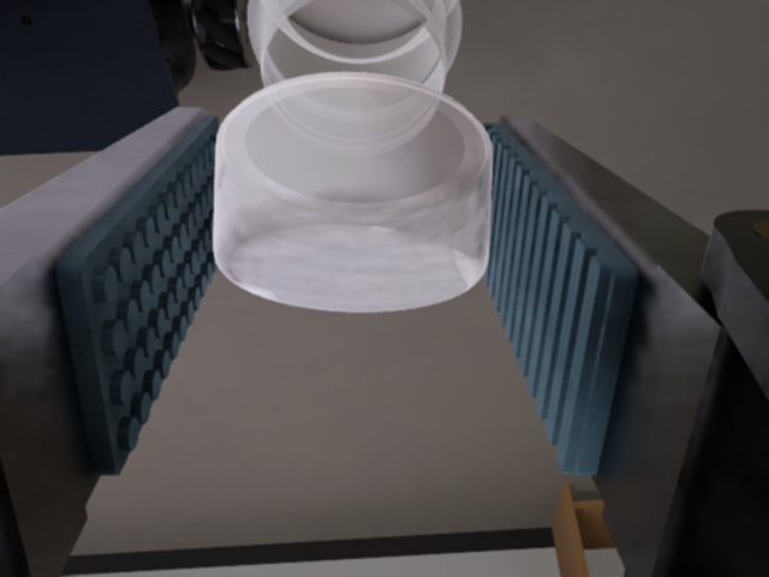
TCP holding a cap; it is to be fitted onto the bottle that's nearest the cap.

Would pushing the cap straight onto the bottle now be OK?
Not yet. Swing the cap's tail end 23 deg nearer to the camera, pivoting on its leading end. Then push it straight on.
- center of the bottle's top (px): [353, 74]
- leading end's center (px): [355, 153]
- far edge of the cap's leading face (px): [355, 213]
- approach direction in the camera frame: [-0.02, -0.73, 0.68]
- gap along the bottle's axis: 24.2 mm
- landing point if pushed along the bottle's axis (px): [356, 73]
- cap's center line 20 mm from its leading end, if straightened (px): [354, 241]
